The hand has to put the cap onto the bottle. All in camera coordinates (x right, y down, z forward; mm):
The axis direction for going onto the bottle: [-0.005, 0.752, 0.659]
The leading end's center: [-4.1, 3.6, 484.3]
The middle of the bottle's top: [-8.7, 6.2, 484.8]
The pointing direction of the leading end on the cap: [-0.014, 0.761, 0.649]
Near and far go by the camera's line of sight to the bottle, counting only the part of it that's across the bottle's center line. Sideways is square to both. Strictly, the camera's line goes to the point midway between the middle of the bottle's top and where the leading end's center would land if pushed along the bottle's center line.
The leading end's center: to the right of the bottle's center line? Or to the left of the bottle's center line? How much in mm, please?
4.6 mm right

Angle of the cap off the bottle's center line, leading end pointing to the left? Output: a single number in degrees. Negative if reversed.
1

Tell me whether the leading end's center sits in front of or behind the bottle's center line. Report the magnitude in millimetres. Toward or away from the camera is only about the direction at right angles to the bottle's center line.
1.3 mm behind

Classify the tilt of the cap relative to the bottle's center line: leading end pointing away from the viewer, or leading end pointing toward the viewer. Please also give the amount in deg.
1 degree toward
